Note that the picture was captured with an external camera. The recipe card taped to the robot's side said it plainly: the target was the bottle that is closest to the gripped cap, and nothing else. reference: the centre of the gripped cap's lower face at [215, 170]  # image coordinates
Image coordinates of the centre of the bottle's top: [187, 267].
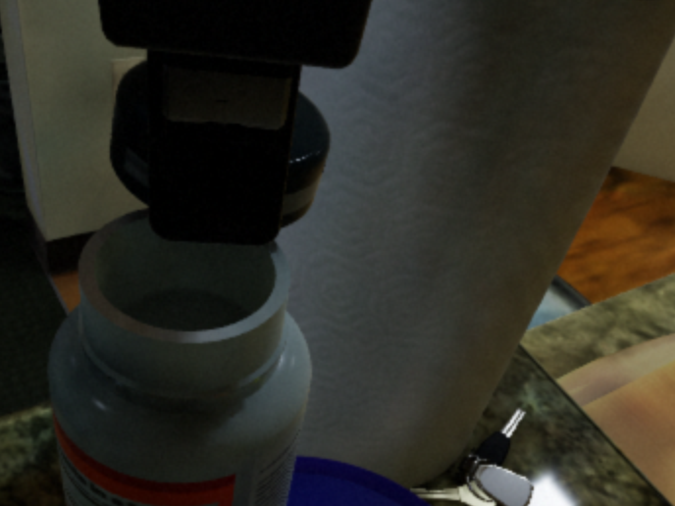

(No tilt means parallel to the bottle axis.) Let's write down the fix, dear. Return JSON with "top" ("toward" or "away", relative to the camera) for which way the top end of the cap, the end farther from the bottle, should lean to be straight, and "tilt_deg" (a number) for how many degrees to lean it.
{"top": "toward", "tilt_deg": 2}
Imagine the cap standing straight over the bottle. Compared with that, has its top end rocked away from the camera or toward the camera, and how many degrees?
Away from the camera, 2 degrees.
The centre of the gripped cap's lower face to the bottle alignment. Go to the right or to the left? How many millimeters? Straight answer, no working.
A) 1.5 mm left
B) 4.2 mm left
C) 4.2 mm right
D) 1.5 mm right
B
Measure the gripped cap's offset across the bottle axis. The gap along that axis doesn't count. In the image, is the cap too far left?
No
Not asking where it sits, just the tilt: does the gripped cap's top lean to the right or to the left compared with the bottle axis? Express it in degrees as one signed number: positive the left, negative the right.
-8
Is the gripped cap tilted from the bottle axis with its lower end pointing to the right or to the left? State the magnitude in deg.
Left, 8 degrees
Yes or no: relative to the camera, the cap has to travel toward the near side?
Yes
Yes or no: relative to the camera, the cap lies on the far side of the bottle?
Yes
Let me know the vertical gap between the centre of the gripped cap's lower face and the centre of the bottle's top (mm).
5.1 mm
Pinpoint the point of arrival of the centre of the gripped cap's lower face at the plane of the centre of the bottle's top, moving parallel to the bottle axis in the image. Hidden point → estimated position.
[214, 192]
